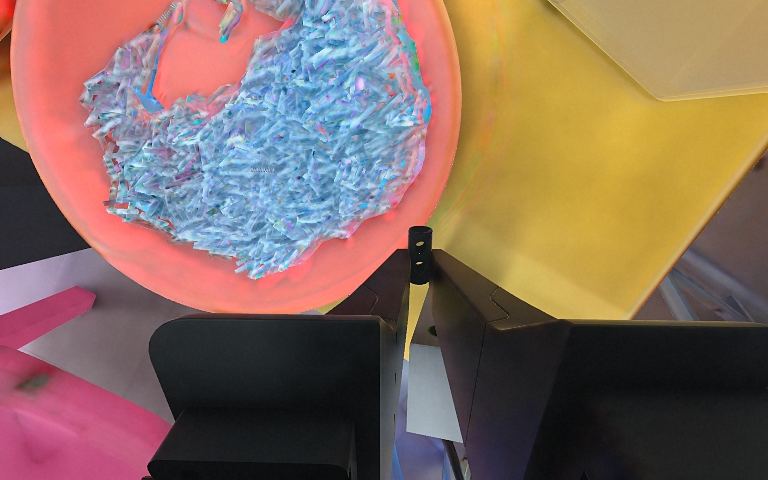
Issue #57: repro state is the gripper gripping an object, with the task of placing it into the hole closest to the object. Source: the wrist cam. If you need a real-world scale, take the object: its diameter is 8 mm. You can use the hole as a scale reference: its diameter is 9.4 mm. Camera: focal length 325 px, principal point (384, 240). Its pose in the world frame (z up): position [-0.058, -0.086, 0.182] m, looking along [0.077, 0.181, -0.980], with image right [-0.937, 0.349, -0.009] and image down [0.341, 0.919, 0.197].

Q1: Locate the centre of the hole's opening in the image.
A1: (441, 331)
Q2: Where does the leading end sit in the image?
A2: (418, 280)
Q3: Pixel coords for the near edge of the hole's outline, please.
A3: (442, 337)
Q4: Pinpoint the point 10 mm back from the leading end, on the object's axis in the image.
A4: (419, 253)
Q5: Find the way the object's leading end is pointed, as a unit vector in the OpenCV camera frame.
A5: [0.00, 0.93, 0.36]
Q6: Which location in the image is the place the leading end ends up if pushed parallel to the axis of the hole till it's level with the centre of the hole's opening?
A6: (416, 334)
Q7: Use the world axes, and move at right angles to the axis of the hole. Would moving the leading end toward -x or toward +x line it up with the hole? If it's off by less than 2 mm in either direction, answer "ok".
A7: -x
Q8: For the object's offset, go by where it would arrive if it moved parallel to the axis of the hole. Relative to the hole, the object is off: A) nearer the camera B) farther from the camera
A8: A
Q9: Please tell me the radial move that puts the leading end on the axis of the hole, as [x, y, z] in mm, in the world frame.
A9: [-9.0, 3.5, -3.1]
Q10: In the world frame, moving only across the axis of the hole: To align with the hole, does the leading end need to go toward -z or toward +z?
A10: -z
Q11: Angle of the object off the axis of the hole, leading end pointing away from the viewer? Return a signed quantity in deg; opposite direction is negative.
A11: 9.6
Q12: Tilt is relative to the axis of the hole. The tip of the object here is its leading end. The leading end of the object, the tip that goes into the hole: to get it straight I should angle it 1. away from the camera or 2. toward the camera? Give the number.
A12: 2
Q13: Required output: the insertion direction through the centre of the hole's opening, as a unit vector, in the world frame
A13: [0.37, 0.93, 0.00]
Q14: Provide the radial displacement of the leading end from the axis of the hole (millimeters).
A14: 10
